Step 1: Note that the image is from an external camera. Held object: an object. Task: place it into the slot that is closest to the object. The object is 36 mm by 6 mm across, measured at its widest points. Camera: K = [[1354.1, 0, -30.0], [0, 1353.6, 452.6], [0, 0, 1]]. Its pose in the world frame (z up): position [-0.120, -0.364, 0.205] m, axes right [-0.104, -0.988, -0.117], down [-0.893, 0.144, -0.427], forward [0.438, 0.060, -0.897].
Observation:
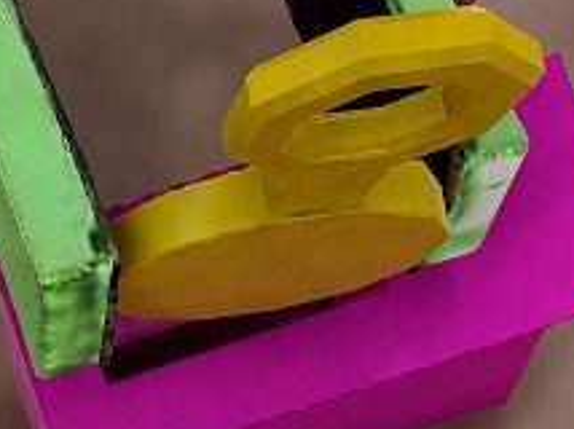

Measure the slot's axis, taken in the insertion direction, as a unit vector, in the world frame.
[0.41, 0.00, -0.91]
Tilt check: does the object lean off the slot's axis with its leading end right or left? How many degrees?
left, 4.6°
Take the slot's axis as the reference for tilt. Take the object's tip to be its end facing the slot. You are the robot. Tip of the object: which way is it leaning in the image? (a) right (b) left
b
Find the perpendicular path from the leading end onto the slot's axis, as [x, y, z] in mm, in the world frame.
[-1.9, -1.1, -0.9]
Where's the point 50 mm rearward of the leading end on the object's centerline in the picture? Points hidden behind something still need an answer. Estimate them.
[354, 129]
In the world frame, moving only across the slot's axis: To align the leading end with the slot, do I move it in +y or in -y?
-y
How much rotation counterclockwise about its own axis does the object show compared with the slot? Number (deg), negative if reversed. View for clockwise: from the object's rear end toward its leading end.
-10.6
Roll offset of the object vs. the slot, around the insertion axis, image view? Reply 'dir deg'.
cw 10.6
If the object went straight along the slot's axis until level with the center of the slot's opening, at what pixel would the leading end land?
[227, 296]
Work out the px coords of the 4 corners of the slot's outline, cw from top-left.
[89, 334], [372, 237], [390, 289], [106, 385]
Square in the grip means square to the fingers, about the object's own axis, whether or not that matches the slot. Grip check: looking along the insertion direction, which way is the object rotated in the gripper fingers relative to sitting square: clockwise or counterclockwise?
Clockwise
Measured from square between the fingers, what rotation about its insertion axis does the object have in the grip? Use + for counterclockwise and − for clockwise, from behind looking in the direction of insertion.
-10.3°
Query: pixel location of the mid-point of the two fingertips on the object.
[280, 274]
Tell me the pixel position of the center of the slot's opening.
[239, 312]
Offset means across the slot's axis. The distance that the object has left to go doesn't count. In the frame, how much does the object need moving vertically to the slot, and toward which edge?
2 mm, toward the bottom edge
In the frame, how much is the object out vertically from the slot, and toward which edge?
2 mm, toward the top edge
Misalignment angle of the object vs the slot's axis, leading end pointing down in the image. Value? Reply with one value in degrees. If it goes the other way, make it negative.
+7.6
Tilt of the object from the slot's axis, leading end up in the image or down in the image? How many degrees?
down, 7.6°
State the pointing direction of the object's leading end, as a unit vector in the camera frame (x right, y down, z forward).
[-0.02, 0.16, 0.99]
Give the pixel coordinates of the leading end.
[231, 291]
